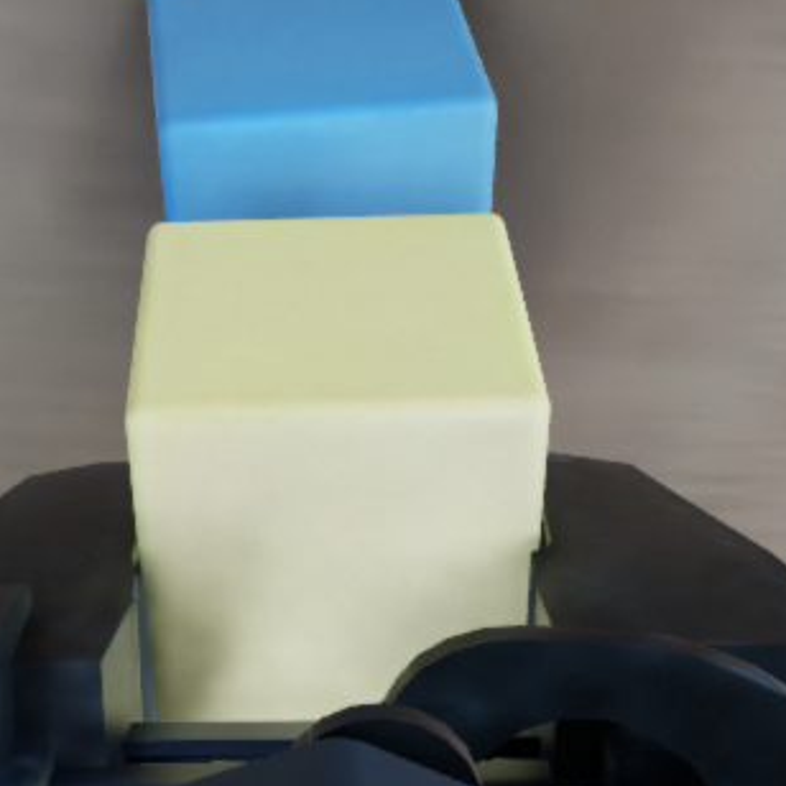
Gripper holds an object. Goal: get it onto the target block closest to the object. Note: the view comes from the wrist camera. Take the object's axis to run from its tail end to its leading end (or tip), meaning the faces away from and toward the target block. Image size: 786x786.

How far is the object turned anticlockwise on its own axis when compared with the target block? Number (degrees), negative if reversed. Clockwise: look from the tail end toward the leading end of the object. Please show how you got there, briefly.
Across its leading end, its midline runs from [172, 518] to [486, 509]
Matched to the target block, that would run from [172, 519] to [487, 508]
So it's rolled about 1° clockwise
Answer: -1

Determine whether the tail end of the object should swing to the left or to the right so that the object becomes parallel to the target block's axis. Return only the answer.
Right

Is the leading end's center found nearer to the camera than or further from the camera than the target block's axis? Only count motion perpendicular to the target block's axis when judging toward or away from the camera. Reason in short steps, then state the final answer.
Leading end at [329, 514], target block at [334, 390]
Gap along the axis ≈ 14.0 mm
Pushed straight on, it lands at [313, 417]
Its miss has a component of 22.2 px further from the camera
Scale that way ≈ 7.79 px/mm
Offset = 22.2 / 7.79 = 2.8 mm
Answer: Further

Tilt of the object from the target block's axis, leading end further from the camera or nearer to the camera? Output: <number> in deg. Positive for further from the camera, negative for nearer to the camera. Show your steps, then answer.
If it were straight, the object would be seen about 44° from end-on
It's seen about 37° from end-on
Its tail end leans 44 - 37 = 7° nearer to the camera, so its leading end points further from the camera
Answer: +7

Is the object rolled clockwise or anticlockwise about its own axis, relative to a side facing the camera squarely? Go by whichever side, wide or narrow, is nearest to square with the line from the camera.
Clockwise

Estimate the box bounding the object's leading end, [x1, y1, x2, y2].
[147, 207, 503, 756]

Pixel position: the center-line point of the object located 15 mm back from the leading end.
[335, 619]

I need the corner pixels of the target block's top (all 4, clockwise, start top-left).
[154, 124], [503, 97], [472, 594], [202, 619]

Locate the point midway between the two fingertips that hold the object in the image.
[336, 594]

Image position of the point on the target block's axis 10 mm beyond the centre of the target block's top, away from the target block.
[347, 458]

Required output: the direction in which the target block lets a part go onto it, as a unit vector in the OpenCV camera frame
[-0.10, -0.67, 0.73]

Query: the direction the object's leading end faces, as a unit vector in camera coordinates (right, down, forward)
[-0.01, -0.59, 0.81]

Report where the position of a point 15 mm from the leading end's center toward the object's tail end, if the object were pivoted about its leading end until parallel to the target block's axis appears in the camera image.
[350, 633]

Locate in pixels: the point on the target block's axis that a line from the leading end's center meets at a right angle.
[352, 487]
